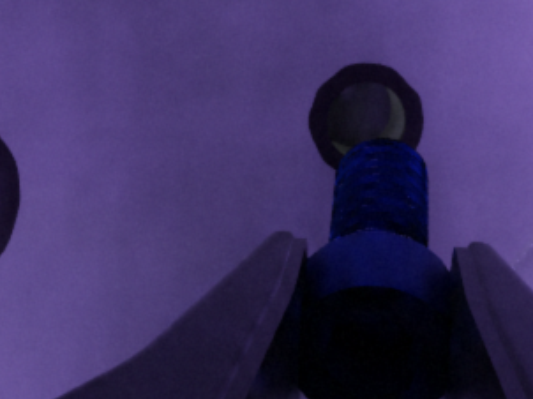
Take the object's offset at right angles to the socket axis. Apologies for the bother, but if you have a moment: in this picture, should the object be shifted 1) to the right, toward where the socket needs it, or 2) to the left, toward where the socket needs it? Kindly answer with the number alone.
1
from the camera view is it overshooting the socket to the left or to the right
to the left
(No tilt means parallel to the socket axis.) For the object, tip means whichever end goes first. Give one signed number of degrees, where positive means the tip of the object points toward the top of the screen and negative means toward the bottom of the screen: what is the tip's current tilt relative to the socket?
17.8
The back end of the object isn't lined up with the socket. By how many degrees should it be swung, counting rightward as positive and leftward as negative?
+10.3°
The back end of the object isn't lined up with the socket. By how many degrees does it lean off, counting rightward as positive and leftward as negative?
-10.3°
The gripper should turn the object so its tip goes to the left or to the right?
So the tip goes to the left.
